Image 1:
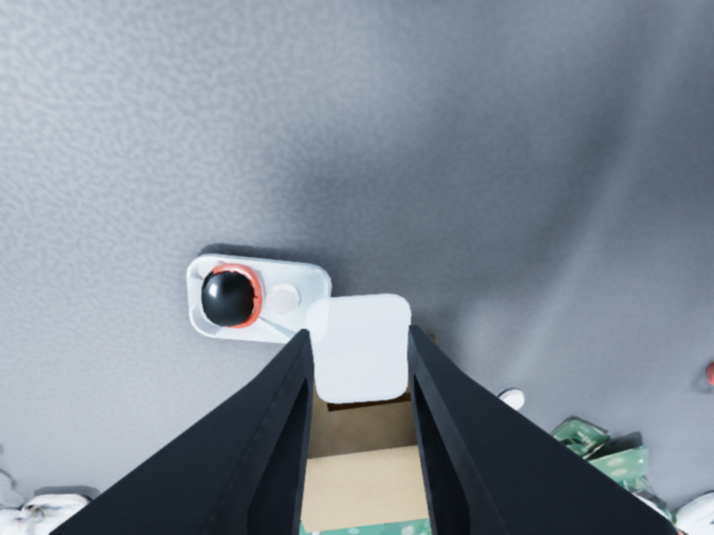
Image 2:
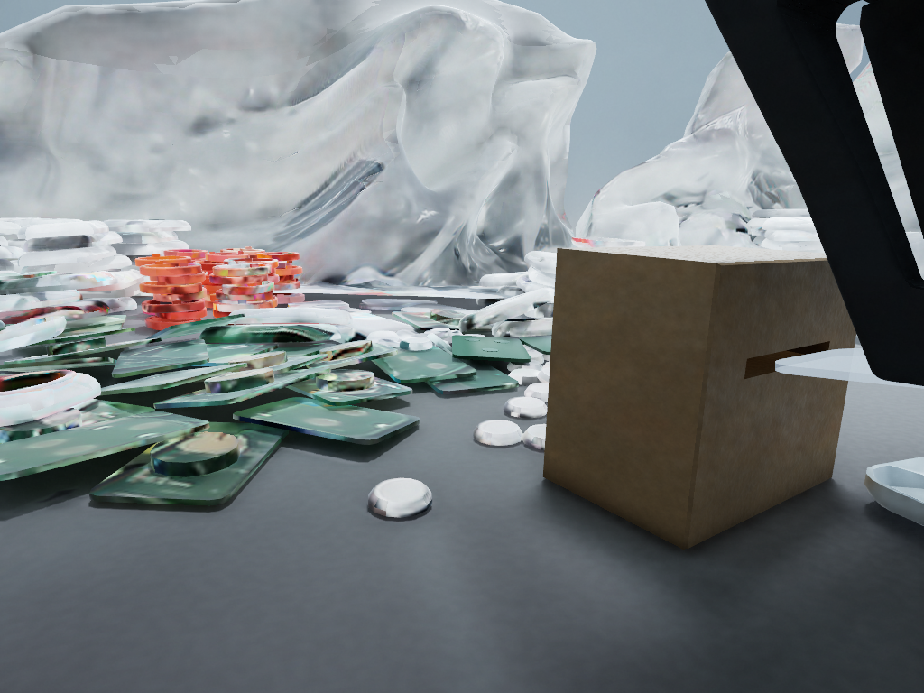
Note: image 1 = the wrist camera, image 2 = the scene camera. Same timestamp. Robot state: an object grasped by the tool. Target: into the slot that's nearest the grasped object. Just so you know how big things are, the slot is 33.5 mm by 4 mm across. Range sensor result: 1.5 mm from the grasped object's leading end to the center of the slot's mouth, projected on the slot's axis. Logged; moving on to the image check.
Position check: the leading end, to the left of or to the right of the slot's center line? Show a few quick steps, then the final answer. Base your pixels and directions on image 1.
Leading end at (362, 399), slot at (372, 401)
Gap along the axis ≈ 1.5 mm
Pushed straight in, it lands at (363, 402)
Its miss has a component of 9.2 px to the left
Scale that way ≈ 2.81 px/mm
Offset = 9.2 / 2.81 = 3.3 mm
Answer: Left
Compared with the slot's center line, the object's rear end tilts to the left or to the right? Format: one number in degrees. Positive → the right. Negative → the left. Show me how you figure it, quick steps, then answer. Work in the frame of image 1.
Leading end at (362, 399)
30 mm back along its center line: (359, 339)
If it were straight, that would be at (350, 332)
The difference has a component of 8.0 px to the right
At about 3.19 px/mm, that's 8.0 / 3.19 = 2.5 mm
Its rear end leans asin(2.5 / 30) = 5° that way, so its leading end points to the left
Answer: 5
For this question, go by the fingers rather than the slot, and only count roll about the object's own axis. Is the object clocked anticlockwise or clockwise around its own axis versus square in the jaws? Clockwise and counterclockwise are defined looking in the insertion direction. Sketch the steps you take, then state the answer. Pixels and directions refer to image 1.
Across its leading end, its midline runs from (327, 402) to (398, 397)
Square in the fingers, that would run from (327, 400) to (398, 398)
So it's rolled about 3° anticlockwise
Answer: Anticlockwise
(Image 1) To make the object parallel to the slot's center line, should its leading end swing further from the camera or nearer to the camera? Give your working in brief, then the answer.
Leading end at (362, 399)
30 mm back along its center line: (359, 339)
If it were straight, that would be at (350, 332)
The difference has a component of 8.4 px nearer to the camera
At about 1.94 px/mm, that's 8.4 / 1.94 = 4.3 mm
Its rear end leans asin(4.3 / 30) = 8° that way, so its leading end points further from the camera
Answer: Nearer
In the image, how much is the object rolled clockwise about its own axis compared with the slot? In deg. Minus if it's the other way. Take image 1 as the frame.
-1
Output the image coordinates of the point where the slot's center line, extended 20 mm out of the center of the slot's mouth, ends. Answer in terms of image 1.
(365, 358)
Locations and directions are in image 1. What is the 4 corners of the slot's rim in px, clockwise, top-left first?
(326, 403), (418, 391), (420, 399), (326, 412)
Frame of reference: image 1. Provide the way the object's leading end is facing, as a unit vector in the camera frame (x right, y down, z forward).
[0.04, 0.82, 0.57]
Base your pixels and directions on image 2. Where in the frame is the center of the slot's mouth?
(790, 358)
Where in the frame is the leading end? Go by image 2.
(805, 358)
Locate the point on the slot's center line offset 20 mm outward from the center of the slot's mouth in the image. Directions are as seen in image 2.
(903, 382)
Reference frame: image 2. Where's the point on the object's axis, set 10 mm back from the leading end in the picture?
(857, 362)
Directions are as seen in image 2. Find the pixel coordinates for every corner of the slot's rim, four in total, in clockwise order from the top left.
(746, 358), (830, 341), (827, 358), (744, 379)
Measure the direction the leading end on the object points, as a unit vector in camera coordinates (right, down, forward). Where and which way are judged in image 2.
[-0.51, -0.06, 0.86]
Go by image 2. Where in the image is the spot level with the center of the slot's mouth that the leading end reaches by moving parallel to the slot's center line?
(798, 356)
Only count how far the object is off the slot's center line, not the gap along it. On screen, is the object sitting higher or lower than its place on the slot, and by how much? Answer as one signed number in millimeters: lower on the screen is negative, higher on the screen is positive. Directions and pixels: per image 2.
+0.7 mm
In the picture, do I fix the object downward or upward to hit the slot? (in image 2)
Fix it downward in the picture.
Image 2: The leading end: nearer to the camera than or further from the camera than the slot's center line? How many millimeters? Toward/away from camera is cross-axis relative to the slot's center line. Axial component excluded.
Further, 3.2 mm
